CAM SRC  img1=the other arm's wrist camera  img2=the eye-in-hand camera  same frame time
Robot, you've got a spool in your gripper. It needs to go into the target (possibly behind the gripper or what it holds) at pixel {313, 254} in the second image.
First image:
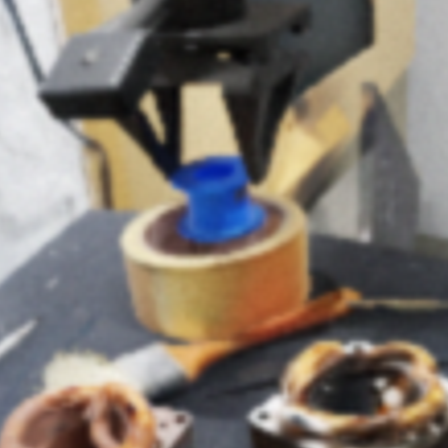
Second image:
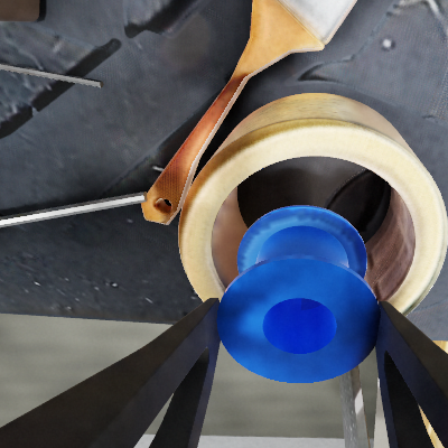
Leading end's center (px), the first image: [221, 221]
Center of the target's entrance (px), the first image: [212, 225]
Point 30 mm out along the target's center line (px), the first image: [206, 181]
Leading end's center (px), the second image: [302, 262]
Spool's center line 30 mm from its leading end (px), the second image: [300, 317]
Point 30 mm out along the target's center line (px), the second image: [313, 308]
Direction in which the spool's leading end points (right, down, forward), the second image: [-0.02, -0.44, 0.90]
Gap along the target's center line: 0.1 cm
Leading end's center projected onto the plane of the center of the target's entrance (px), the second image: [302, 261]
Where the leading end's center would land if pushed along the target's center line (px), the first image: [221, 223]

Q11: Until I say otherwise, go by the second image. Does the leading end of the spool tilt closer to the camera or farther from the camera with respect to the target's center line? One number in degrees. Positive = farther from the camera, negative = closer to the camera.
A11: 0.6

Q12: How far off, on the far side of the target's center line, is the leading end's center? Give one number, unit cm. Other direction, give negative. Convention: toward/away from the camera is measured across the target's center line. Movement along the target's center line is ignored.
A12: 0.3

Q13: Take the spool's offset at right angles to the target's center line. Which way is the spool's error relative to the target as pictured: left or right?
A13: Left
